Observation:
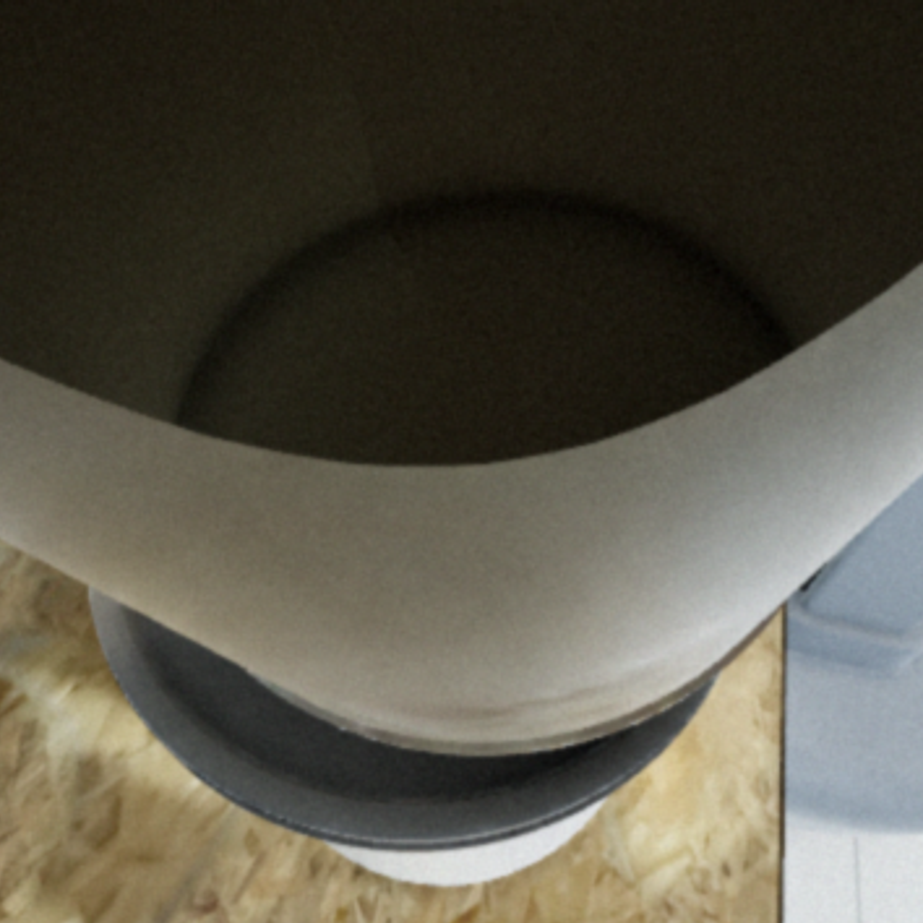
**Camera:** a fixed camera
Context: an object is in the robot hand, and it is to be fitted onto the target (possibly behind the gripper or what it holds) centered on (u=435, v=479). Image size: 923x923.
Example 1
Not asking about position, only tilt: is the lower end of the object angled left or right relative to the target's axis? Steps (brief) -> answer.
Lower end at (490,411)
50 mm back along its center line: (452,101)
If it were straight, that would be at (506,79)
The difference has a component of 55.0 px left
At about 10.42 px/mm, that's 55.0 / 10.42 = 5.3 mm
Its upper end leans asin(5.3 / 50) = 6° that way, so its lower end points right
Answer: right
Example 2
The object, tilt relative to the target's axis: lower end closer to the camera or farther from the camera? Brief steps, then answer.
If it were straight, the object would be seen about 40° from end-on
It's seen about 36° from end-on
Its upper end leans 40 - 36 = 4° closer to the camera, so its lower end points farther from the camera
Answer: farther
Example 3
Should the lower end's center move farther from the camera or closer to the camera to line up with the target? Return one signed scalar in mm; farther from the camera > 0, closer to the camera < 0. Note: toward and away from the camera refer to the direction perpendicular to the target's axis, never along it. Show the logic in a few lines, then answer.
Lower end at (490,411), target at (435,479)
Gap along the axis ≈ 17.9 mm
Pushed straight on, it lands at (487,472)
Its miss has a component of 6.6 px farther from the camera
Scale that way ≈ 4.39 px/mm
Offset = 6.6 / 4.39 = 1.5 mm
Answer: -1.5
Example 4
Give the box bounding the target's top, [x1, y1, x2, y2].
[122, 286, 726, 800]
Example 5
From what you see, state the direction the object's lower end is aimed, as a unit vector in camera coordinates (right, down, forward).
[0.04, 0.46, 0.89]
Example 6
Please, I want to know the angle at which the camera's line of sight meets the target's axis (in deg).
34°
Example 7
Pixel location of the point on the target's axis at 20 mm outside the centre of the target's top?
(429,410)
